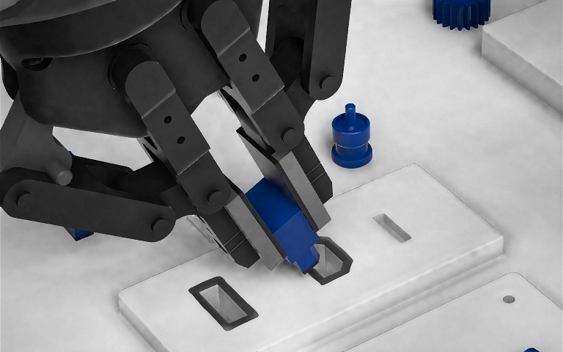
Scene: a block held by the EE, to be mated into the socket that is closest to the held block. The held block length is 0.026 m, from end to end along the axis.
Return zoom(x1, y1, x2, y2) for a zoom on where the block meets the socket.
zoom(230, 140, 420, 330)
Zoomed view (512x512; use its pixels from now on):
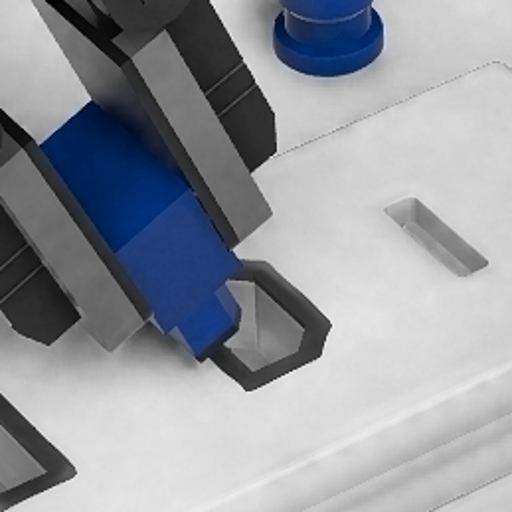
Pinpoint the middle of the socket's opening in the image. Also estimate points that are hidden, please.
(245, 316)
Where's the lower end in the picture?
(187, 306)
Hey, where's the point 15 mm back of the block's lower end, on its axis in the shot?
(139, 232)
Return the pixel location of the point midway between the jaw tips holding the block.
(125, 210)
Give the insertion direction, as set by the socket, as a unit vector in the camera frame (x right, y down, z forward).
[0.05, 0.80, 0.60]
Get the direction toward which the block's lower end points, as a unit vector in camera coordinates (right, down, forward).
[0.38, 0.59, 0.71]
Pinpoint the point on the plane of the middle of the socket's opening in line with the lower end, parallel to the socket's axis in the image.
(189, 339)
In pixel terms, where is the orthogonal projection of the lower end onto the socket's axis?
(243, 282)
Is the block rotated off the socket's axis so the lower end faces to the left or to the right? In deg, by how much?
right, 20°
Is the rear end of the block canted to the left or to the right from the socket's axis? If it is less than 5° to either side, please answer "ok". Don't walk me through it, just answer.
left
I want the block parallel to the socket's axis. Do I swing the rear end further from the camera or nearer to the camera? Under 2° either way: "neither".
further
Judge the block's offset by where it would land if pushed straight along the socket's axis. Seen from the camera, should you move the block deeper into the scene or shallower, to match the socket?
Deeper
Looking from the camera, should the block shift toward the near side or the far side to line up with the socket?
Far side
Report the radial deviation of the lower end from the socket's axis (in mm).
8 mm
